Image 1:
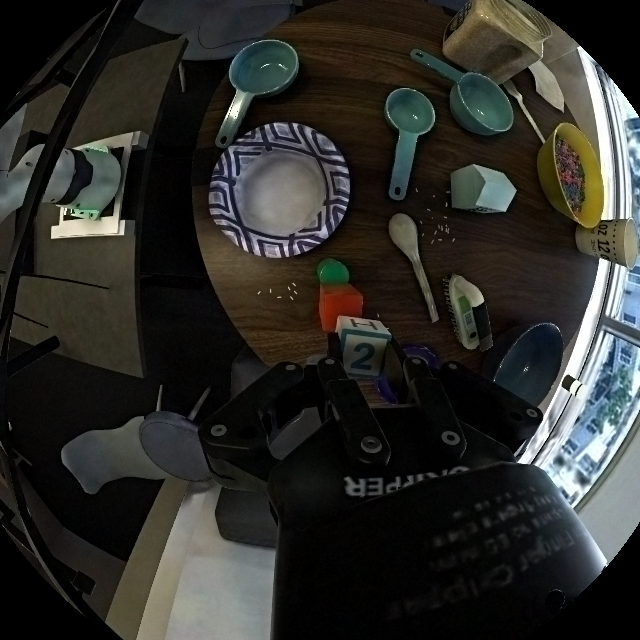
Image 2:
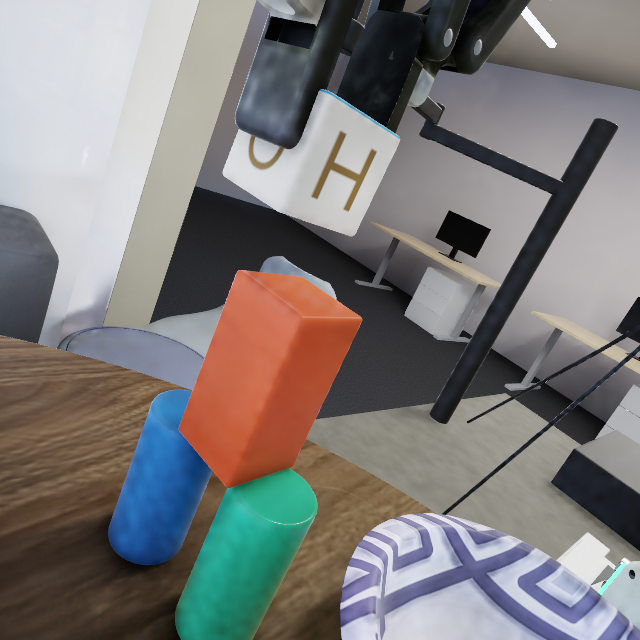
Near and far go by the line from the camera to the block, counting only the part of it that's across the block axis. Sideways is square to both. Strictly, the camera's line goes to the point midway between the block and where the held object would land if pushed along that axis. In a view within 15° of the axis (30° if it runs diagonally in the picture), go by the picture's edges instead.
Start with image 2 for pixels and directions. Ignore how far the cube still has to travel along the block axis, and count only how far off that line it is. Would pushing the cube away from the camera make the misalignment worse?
Yes
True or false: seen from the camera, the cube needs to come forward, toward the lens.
True
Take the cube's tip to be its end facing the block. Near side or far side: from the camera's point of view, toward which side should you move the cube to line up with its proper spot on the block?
Near side
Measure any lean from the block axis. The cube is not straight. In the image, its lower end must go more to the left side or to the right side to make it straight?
right
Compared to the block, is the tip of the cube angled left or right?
Left.
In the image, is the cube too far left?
Yes
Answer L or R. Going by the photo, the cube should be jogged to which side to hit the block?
R
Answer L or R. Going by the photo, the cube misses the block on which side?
L
